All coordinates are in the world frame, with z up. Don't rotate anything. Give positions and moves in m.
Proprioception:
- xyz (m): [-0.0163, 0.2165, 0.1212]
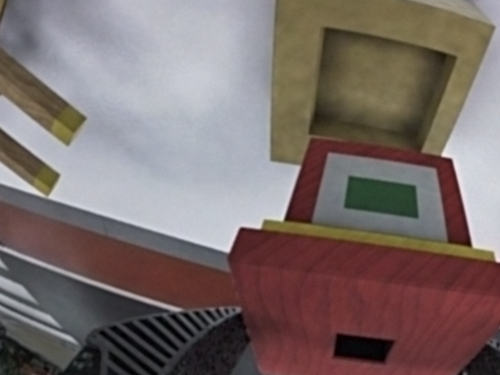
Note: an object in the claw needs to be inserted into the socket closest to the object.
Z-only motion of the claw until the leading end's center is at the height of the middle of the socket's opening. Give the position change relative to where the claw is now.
[0.0000, 0.0000, -0.0362]
